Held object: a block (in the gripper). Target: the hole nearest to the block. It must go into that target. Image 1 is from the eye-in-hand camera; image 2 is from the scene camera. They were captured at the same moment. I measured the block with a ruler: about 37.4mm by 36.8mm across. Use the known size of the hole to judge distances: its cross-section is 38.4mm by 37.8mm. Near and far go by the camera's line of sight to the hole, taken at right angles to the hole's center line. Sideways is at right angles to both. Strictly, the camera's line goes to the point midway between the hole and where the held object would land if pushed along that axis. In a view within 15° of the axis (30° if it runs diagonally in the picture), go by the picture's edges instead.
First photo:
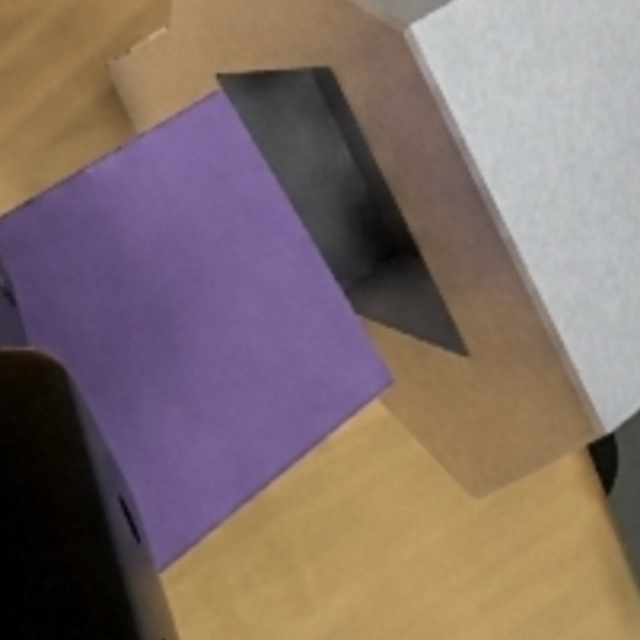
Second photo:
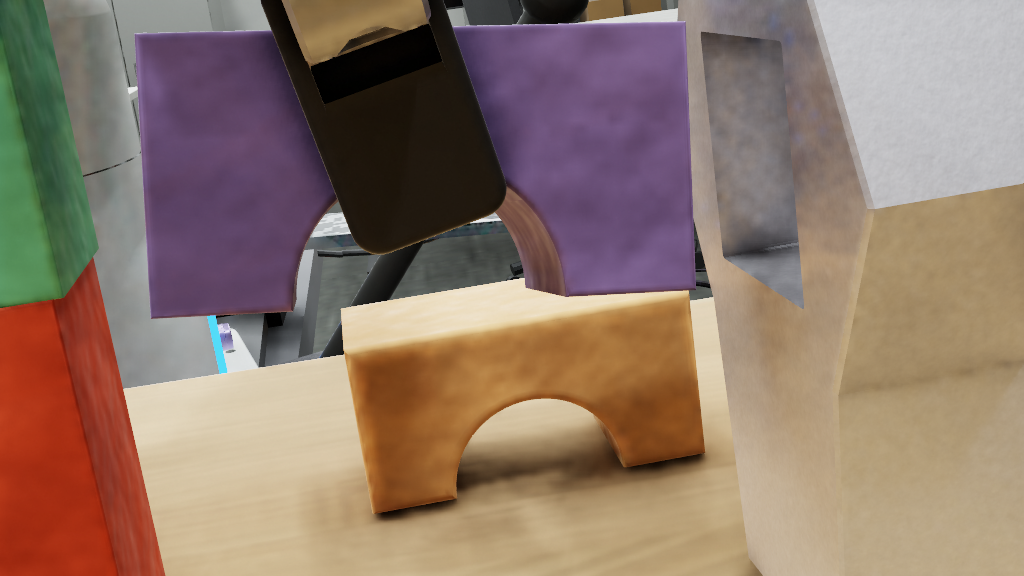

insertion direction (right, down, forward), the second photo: [0.98, -0.17, 0.12]
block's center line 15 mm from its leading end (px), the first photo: [146, 313]
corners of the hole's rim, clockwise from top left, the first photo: [213, 73], [330, 66], [472, 360], [324, 301]
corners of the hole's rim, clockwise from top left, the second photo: [700, 31], [781, 41], [804, 310], [723, 257]
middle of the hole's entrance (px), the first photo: [326, 198]
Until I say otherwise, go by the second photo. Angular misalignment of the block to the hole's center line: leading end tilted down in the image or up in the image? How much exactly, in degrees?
7° down
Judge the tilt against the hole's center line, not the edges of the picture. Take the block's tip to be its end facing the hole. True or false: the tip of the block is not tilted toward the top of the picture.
True
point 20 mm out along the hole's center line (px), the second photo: [622, 182]
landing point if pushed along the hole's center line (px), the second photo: [745, 149]
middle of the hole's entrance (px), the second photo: [748, 161]
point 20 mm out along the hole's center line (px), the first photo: [200, 277]
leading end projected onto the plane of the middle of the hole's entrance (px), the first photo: [330, 194]
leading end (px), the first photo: [242, 248]
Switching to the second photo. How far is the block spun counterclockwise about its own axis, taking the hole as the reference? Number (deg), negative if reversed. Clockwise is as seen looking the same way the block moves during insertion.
11
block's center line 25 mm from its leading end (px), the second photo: [496, 169]
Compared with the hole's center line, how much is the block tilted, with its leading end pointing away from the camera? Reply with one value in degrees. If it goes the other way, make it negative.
1
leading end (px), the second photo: [658, 163]
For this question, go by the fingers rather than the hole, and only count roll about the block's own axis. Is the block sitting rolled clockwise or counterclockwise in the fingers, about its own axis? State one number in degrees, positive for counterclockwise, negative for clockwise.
14
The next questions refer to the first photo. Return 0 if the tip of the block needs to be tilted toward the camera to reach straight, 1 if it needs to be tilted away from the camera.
0
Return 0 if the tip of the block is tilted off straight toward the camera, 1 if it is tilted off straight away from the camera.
1
